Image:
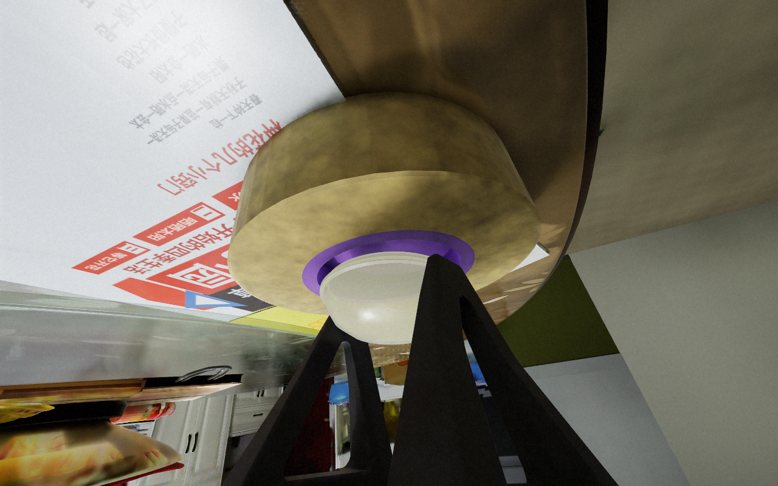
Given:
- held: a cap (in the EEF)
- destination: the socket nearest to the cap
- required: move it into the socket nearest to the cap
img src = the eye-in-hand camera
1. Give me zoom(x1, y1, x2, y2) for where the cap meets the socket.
zoom(150, 110, 480, 440)
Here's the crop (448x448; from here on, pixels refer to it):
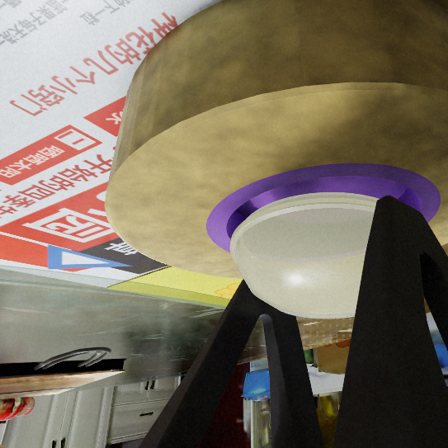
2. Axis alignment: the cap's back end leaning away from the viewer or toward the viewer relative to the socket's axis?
Toward
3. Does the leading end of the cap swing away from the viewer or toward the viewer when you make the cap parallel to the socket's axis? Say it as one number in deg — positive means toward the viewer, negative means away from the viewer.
7
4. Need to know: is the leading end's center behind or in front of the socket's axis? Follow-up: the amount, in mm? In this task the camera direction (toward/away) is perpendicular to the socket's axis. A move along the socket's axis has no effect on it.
In front, 4.8 mm
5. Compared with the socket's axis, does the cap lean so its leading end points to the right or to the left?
Right
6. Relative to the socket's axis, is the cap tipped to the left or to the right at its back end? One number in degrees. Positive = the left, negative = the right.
6
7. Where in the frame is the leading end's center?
(328, 241)
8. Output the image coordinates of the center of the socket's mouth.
(325, 226)
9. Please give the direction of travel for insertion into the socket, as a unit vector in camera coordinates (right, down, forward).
[-0.12, -0.86, 0.50]
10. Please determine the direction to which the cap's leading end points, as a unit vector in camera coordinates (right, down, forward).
[-0.01, -0.80, 0.60]
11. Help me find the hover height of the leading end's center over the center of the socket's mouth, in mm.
7.4 mm
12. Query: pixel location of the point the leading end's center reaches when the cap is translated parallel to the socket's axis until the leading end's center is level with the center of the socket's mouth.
(325, 220)
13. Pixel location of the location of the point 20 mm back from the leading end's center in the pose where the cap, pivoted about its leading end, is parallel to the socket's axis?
(337, 309)
